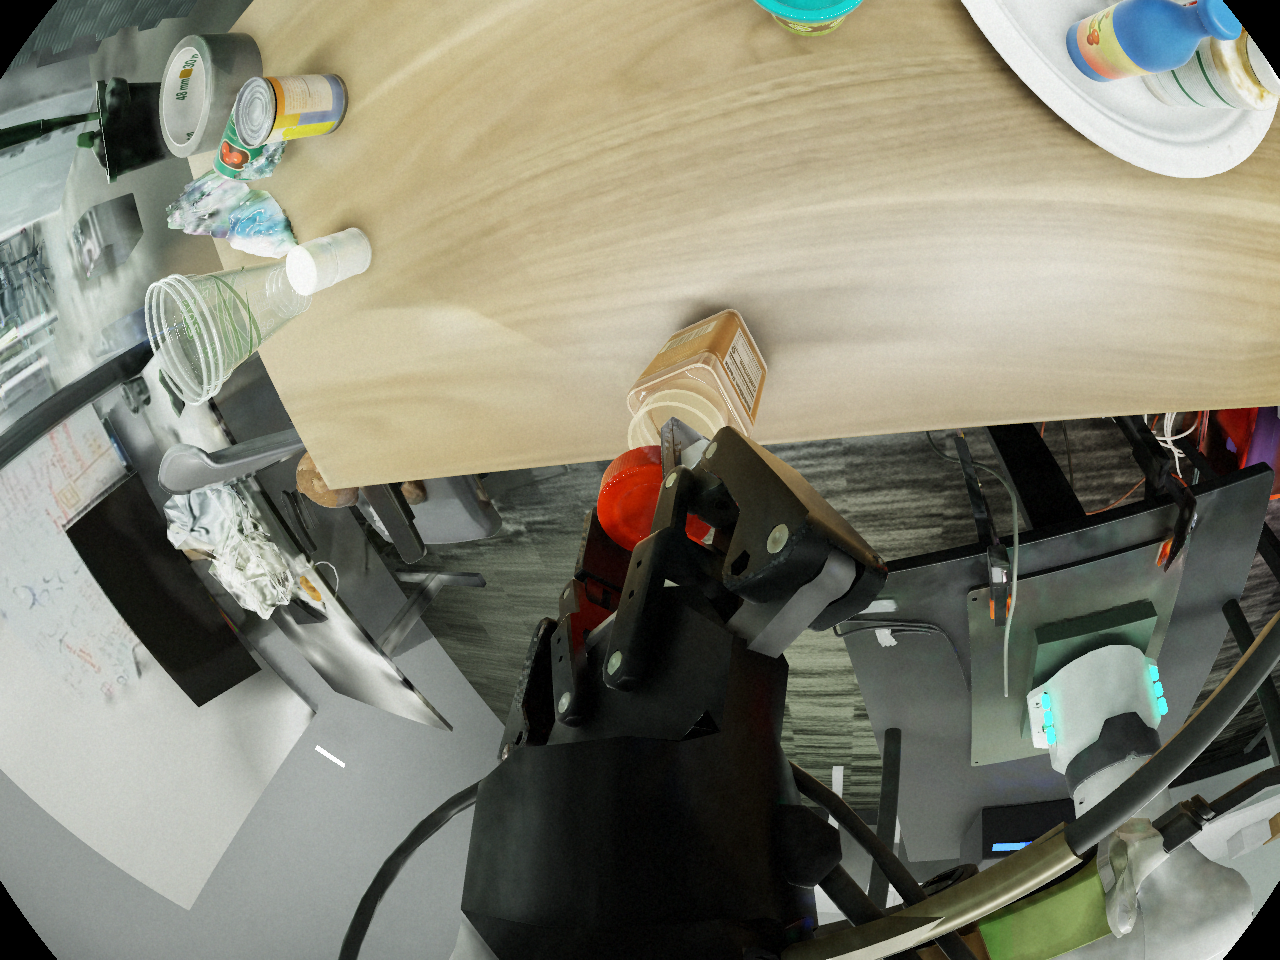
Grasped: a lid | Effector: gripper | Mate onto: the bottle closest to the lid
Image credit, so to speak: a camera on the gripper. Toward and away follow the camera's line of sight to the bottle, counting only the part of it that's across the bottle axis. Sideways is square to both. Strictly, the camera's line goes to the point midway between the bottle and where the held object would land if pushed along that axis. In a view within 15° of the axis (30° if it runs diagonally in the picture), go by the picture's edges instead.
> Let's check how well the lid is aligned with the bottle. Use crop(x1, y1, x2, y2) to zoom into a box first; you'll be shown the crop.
crop(520, 300, 760, 540)
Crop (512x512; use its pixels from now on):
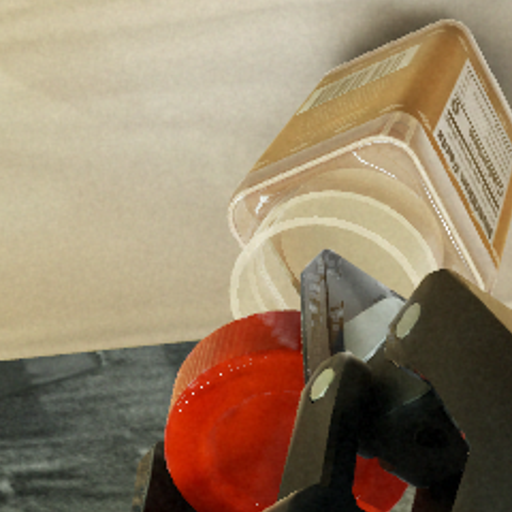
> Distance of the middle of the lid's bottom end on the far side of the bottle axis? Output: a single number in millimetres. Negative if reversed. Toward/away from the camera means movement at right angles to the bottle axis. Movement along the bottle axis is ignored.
18
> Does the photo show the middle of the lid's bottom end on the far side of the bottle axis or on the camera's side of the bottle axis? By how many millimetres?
far side, 18 mm
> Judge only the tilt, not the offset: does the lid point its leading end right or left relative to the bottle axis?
left
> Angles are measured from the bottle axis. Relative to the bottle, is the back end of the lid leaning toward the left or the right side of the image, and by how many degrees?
Toward the right side, 13 degrees
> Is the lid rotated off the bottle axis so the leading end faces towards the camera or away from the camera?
away
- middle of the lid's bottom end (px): [292, 410]
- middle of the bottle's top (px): [328, 309]
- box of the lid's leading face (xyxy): [173, 308, 412, 499]
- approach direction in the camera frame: [0.30, -0.55, 0.78]
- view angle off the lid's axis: 36°
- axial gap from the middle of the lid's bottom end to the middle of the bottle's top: 8 mm
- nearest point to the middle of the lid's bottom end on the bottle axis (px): [317, 331]
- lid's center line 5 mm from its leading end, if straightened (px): [285, 425]
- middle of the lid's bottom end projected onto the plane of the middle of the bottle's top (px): [304, 386]
